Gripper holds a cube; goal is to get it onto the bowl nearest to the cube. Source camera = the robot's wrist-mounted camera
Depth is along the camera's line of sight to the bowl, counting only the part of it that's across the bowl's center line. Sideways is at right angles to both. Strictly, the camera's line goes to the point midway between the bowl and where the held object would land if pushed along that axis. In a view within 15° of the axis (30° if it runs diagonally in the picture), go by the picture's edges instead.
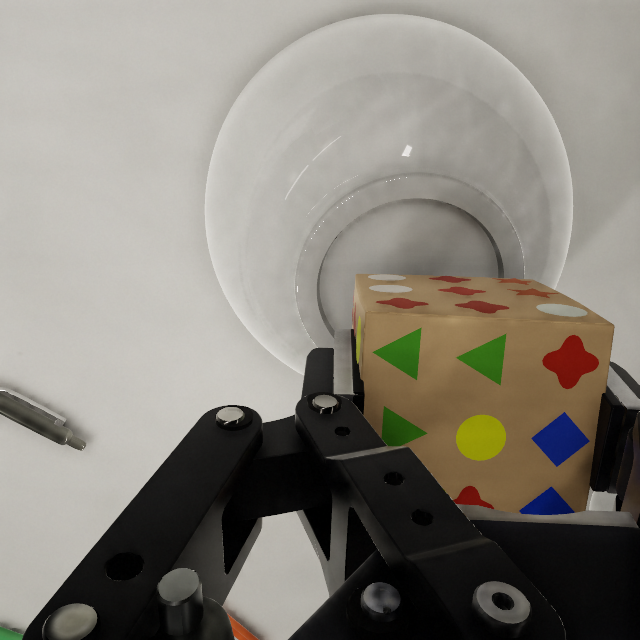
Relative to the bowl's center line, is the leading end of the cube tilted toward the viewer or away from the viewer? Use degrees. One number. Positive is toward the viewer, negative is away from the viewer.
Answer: -14
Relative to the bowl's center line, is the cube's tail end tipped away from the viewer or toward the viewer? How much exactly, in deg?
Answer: toward, 14 deg
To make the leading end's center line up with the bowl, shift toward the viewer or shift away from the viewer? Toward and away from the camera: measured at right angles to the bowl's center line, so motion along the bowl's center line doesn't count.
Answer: toward
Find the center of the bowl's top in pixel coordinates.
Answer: x=408, y=285
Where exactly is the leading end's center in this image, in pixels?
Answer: x=437, y=361
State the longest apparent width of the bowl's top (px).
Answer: 183 px
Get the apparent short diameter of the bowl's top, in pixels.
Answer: 162 px
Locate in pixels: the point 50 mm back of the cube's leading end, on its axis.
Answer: x=473, y=428
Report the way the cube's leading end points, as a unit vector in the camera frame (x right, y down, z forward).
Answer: [0.02, -0.24, 0.97]
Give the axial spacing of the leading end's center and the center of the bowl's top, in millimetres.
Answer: 20.3 mm
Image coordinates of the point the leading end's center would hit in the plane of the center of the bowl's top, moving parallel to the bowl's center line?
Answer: x=426, y=329
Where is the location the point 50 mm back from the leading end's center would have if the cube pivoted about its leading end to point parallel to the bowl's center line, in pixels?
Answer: x=478, y=472
